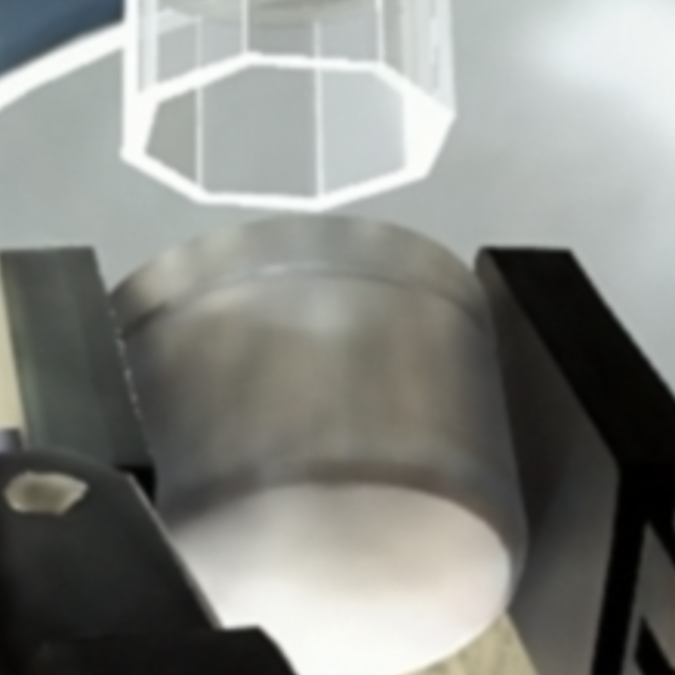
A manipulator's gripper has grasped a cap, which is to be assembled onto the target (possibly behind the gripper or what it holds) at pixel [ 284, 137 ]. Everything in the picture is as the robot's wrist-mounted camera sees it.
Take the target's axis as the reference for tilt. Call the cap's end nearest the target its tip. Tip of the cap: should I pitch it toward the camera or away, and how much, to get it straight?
Toward, 16.3°
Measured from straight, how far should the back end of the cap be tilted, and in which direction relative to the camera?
16.3°, away from the camera
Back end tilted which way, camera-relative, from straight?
Toward the camera.
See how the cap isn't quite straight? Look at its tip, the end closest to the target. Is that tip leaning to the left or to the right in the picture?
Left
